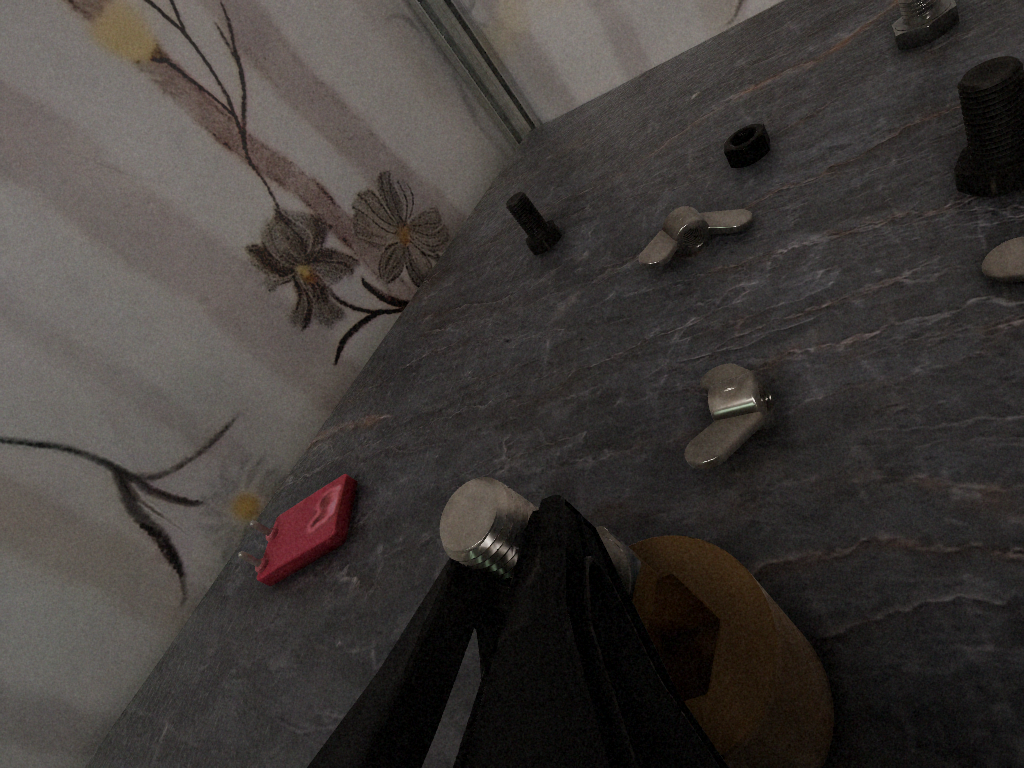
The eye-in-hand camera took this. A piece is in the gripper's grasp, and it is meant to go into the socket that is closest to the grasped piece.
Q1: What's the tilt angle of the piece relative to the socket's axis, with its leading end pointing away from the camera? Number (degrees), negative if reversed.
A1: +3.8
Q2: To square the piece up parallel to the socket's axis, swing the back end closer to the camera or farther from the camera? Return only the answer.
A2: farther
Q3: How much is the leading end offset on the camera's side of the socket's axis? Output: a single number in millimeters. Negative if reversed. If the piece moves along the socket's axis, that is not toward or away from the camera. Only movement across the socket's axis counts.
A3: -8.4
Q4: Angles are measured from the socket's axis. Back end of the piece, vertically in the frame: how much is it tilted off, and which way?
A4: 4.2°, down
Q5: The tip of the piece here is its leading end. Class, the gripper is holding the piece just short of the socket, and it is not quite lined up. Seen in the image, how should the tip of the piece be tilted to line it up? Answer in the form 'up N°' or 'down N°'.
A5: down 4.2°
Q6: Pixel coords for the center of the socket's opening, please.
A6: (657, 639)
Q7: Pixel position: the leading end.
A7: (606, 597)
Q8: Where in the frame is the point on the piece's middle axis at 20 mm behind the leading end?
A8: (558, 568)
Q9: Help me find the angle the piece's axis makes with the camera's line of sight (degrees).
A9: 33.5
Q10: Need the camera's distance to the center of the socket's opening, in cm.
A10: 14.3 cm
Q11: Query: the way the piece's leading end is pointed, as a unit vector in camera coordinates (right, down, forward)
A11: [0.60, 0.53, 0.60]
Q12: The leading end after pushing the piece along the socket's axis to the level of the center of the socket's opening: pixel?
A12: (631, 617)
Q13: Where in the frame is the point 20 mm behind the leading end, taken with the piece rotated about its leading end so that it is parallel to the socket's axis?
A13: (558, 559)
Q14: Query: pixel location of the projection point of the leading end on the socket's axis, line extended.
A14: (631, 618)
